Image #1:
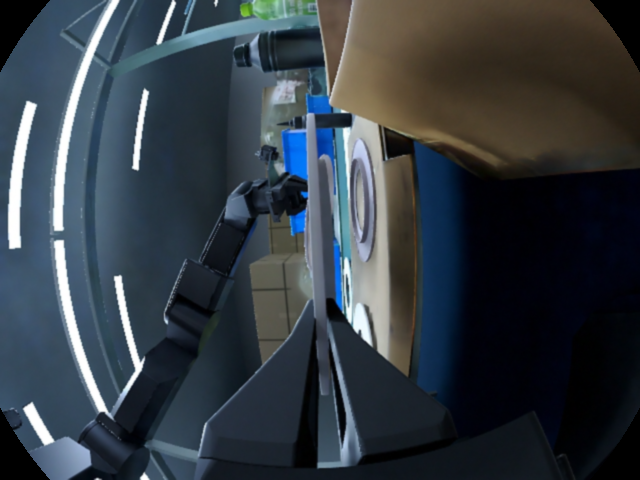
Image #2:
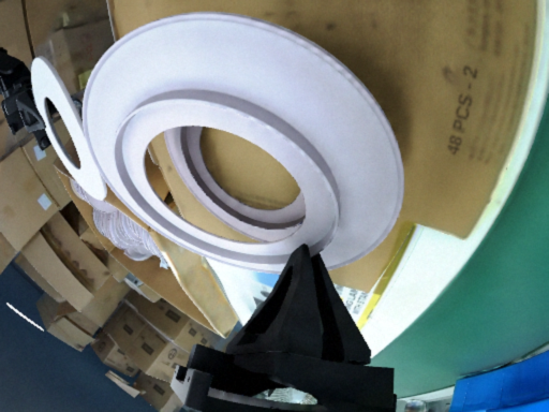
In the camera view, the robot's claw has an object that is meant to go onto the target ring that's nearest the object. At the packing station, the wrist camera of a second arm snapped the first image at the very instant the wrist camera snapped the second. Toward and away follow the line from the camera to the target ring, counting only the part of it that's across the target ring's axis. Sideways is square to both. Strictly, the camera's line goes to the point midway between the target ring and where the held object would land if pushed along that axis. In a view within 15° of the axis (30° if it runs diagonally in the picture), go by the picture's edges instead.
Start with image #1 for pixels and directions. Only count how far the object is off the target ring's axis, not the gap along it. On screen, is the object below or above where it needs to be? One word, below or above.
below

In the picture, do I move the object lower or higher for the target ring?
Move it higher in the picture.

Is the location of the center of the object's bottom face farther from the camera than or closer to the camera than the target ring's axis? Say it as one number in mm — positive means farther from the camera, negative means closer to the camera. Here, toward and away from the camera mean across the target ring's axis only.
20.2

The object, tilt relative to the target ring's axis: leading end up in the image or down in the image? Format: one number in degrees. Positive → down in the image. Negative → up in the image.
9

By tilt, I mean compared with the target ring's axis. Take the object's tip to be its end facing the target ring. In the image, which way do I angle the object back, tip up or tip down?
Tip up

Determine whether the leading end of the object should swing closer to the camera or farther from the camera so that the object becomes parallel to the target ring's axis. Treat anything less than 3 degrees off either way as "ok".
farther

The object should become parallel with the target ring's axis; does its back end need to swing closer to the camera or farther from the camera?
closer
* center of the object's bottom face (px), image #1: (323, 214)
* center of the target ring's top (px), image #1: (355, 200)
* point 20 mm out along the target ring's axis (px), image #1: (343, 200)
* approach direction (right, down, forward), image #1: [1.00, -0.06, 0.00]
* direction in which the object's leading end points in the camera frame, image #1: [0.97, 0.12, -0.19]
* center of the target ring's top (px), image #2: (241, 169)
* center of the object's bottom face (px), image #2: (219, 196)
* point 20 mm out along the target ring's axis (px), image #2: (227, 183)
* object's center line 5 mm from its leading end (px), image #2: (216, 203)
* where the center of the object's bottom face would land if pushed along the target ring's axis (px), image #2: (261, 153)
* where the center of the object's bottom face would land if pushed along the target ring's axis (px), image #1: (354, 212)
